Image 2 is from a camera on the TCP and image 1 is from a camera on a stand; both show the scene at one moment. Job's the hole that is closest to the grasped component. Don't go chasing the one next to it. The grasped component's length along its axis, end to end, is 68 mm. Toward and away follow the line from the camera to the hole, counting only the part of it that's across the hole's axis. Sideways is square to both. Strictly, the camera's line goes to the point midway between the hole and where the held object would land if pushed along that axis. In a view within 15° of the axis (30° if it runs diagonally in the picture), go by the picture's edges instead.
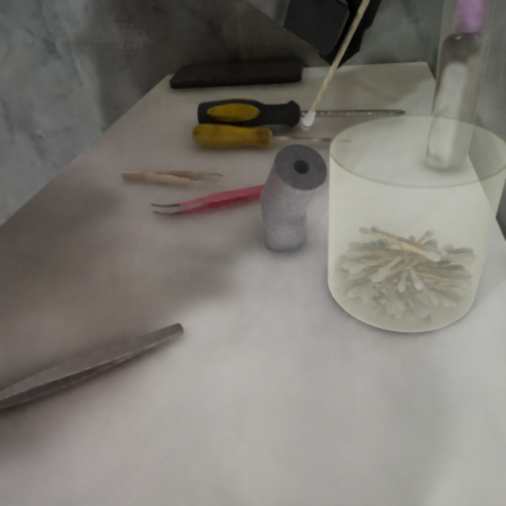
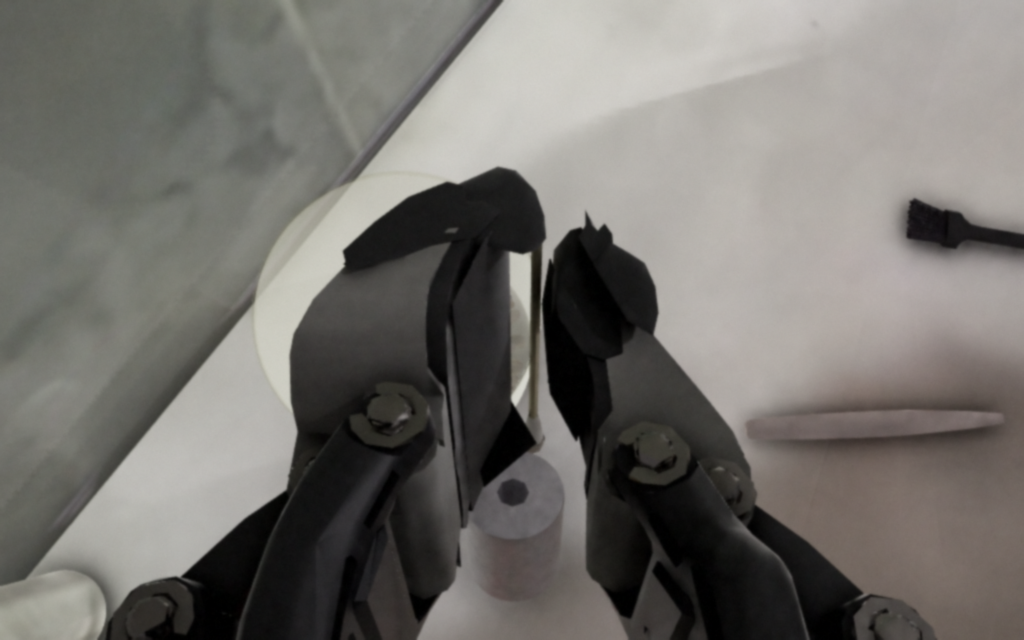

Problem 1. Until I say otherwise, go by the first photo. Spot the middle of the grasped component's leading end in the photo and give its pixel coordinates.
(304, 128)

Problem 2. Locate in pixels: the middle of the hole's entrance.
(301, 166)

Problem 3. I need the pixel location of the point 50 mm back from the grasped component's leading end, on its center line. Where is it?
(345, 43)

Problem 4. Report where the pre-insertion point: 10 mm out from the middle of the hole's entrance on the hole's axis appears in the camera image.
(307, 155)

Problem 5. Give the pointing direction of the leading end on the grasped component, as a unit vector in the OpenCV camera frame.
[-0.19, 0.36, 0.91]

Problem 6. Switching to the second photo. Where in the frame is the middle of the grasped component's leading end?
(532, 449)

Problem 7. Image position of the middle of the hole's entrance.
(512, 492)

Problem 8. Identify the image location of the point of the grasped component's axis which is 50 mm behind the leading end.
(536, 294)

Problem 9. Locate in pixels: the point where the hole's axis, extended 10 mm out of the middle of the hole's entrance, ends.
(512, 471)

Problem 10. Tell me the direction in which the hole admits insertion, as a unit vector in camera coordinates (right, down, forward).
[0.01, 0.71, 0.71]

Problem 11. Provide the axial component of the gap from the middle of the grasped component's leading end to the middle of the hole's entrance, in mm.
27 mm

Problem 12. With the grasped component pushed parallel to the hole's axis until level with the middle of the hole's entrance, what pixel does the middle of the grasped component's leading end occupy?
(531, 508)

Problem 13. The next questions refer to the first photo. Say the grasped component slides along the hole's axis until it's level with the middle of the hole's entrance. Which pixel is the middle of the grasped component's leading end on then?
(288, 161)

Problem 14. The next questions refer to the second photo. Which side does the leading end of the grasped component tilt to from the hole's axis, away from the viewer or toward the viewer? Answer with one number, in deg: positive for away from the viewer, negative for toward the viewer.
-1

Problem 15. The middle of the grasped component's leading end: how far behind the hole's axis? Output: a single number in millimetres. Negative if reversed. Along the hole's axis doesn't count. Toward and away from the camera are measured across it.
-5

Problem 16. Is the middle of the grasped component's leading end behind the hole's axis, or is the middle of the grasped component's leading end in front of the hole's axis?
in front

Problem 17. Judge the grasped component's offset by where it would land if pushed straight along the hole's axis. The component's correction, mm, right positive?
-5 mm

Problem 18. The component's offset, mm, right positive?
5 mm
